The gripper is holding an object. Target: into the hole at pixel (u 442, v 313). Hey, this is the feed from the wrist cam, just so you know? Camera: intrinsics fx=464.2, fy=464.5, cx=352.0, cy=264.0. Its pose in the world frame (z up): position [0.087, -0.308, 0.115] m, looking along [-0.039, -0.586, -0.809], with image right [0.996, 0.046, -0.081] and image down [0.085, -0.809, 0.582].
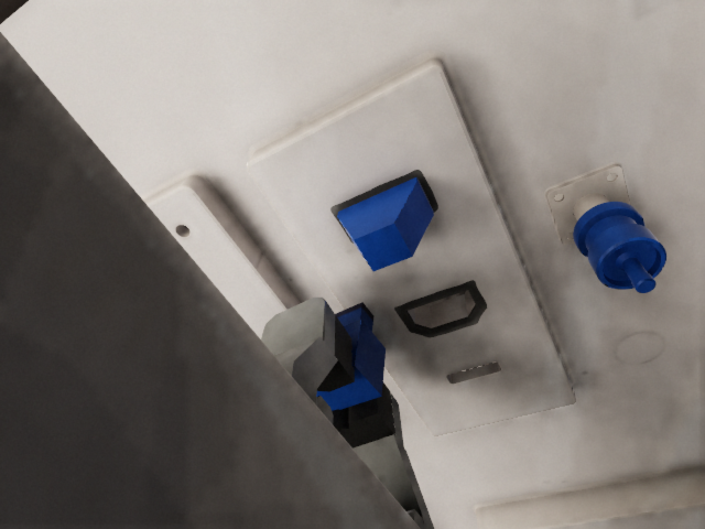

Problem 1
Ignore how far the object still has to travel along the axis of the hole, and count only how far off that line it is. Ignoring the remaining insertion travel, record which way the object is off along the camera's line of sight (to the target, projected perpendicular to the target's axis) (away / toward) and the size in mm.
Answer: Away, 3.4 mm

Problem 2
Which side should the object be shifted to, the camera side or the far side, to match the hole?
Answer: The camera side, 3.4 mm.

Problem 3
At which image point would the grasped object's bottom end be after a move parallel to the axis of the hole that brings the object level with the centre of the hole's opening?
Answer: (347, 319)

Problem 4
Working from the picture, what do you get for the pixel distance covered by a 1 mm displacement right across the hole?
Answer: 3.6

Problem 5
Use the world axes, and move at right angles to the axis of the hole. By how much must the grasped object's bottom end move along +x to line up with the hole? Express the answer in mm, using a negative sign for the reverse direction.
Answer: 27.1

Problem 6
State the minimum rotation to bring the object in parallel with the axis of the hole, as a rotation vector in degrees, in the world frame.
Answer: [-1, 2, 0]

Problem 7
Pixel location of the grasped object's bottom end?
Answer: (346, 321)

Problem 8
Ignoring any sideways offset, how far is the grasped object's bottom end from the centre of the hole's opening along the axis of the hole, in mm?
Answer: 0.9 mm

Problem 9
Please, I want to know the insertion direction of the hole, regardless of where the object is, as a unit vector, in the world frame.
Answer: [0.00, 0.00, -1.00]

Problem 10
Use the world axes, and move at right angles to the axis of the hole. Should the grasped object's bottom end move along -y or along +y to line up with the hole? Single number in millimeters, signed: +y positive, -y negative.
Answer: 5.8

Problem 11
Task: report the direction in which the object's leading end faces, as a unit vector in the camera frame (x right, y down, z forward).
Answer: [0.12, -0.59, 0.80]

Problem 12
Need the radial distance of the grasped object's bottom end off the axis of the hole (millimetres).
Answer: 27.8 mm
